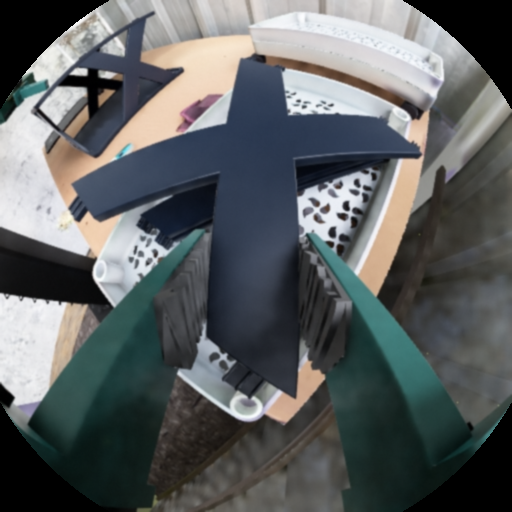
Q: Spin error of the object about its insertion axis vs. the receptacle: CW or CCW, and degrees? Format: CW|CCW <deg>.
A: CW 5
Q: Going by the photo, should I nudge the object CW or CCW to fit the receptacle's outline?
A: Nudge it 5° CCW.
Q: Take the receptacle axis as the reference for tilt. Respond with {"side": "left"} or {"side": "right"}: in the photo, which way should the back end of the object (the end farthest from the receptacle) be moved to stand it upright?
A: {"side": "left"}
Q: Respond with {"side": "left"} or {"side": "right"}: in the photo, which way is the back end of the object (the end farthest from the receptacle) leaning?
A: {"side": "right"}
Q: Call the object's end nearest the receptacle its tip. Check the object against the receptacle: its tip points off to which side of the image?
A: Left
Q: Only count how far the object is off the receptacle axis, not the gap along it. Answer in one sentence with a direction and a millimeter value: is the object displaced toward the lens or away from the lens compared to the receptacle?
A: It is displaced 17.1 mm toward the lens.
